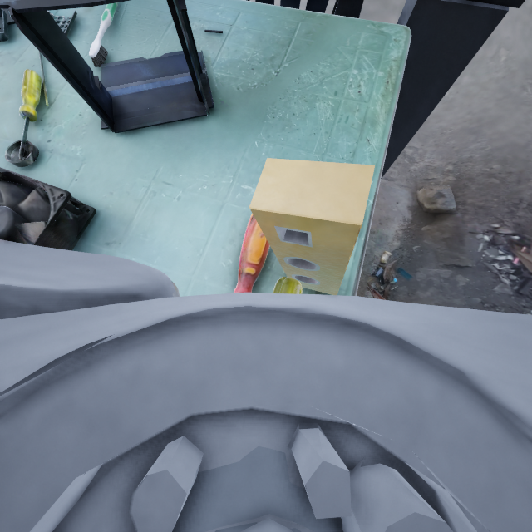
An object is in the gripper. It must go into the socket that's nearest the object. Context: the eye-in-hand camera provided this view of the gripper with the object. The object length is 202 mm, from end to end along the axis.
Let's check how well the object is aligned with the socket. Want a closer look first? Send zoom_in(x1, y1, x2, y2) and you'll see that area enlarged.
zoom_in(260, 220, 360, 320)
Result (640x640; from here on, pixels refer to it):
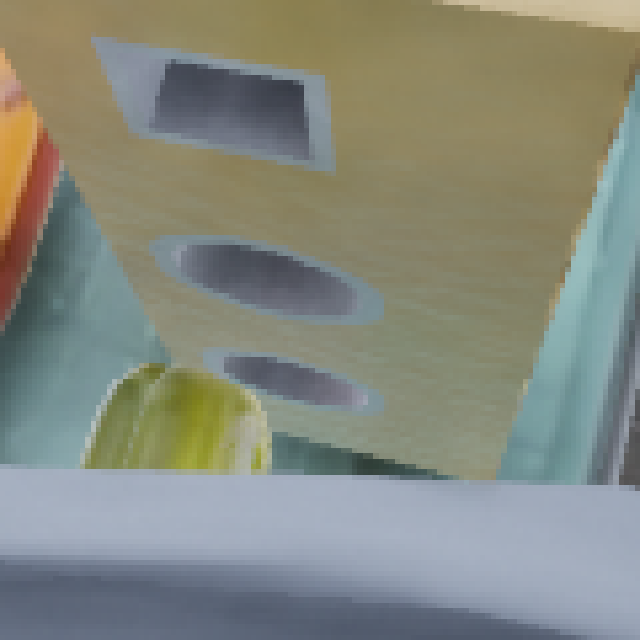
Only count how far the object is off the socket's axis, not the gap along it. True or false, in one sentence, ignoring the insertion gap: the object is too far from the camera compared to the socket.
False, it is not too far from the camera.
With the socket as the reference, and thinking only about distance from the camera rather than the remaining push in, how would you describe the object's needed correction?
Further from the camera
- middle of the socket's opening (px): (265,281)
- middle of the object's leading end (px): (198,385)
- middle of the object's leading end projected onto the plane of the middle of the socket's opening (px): (233,262)
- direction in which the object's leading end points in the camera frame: [0.31, -0.91, 0.28]
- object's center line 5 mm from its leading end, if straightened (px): (186,429)
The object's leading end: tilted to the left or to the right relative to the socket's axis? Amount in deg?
right, 1°
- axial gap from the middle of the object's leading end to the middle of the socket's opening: 14.4 mm
